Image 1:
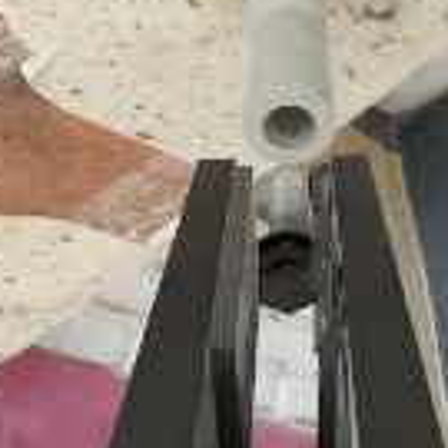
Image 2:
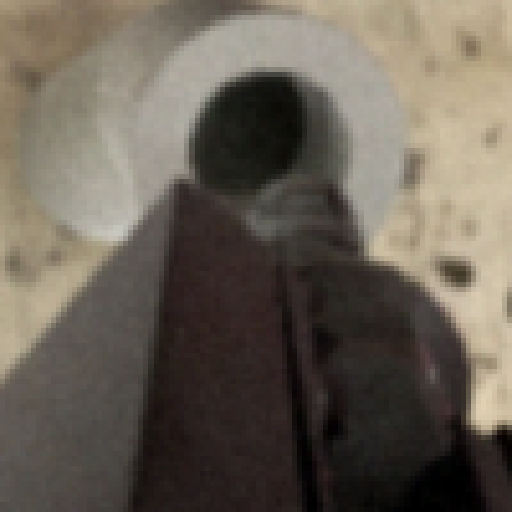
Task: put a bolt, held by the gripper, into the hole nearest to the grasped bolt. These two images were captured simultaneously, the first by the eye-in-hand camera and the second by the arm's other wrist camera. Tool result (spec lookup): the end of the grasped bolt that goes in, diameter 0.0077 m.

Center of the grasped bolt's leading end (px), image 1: x=288, y=184
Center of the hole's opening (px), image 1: x=289, y=127
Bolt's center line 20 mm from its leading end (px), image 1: x=288, y=234
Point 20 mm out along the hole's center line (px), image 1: x=290, y=179
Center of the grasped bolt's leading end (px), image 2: x=301, y=226
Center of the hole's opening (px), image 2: x=270, y=150
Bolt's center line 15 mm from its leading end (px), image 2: x=314, y=297
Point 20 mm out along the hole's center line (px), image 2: x=312, y=182
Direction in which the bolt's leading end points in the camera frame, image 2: [-0.04, -0.07, 1.00]
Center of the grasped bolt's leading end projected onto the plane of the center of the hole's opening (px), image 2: x=250, y=180
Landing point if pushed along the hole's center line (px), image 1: x=288, y=118
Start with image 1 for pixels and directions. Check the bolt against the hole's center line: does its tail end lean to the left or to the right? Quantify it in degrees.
1° left
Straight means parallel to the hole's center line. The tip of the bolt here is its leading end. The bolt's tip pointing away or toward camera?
away
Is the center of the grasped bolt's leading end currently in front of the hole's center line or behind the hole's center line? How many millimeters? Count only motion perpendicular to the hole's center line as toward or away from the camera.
3 mm in front
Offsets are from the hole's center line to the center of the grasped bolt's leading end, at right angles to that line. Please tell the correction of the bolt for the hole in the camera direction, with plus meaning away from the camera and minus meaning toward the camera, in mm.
+3 mm
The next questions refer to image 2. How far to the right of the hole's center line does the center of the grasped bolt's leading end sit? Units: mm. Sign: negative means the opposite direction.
-2
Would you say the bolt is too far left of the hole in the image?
Yes
